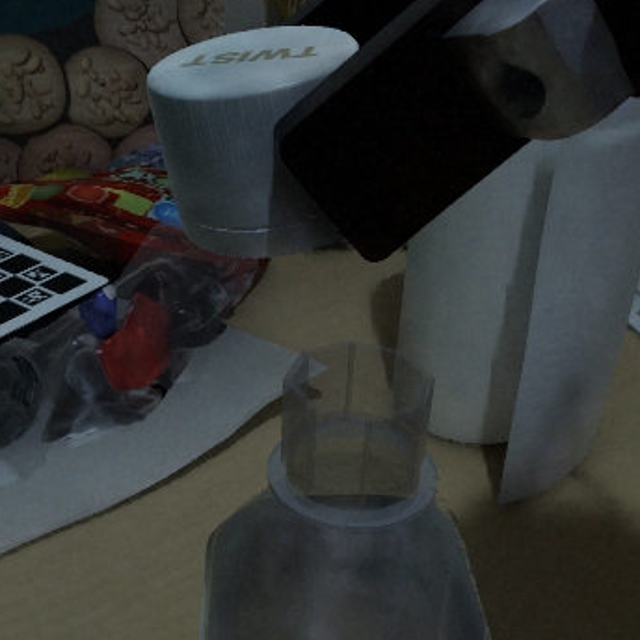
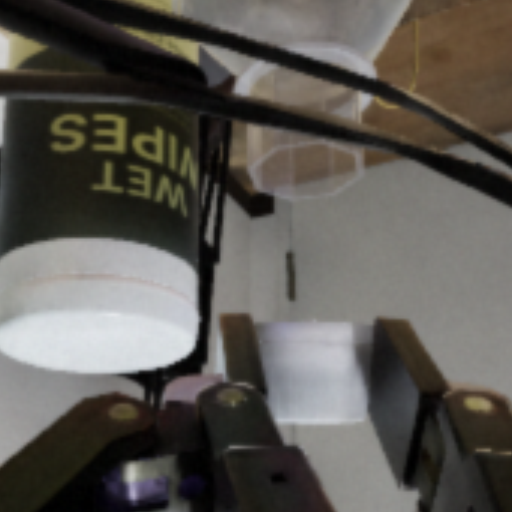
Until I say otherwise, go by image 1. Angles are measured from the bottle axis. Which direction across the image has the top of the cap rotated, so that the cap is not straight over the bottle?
Left
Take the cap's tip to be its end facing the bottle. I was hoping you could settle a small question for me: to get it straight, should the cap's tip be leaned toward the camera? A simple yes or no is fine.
Yes
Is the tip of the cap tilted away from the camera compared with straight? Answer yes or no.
yes
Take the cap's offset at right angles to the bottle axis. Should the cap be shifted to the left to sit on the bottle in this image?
No
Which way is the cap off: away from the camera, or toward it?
toward
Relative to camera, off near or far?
Near
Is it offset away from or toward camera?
Toward
